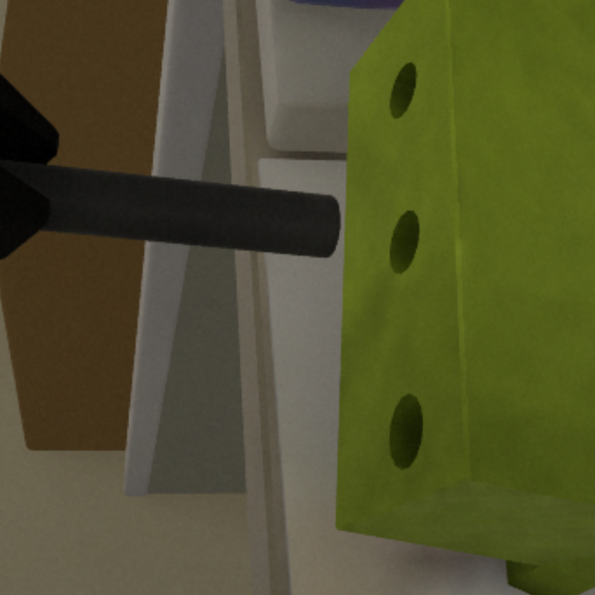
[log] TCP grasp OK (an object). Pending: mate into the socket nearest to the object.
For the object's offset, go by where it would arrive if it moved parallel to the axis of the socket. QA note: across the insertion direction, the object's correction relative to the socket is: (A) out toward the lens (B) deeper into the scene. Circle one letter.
B

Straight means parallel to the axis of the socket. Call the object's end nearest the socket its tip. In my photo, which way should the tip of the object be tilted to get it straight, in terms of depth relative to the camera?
Away from the camera

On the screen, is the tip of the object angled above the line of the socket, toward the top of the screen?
Yes

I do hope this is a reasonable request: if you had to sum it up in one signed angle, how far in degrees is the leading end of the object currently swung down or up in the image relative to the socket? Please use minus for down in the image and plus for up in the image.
+8°
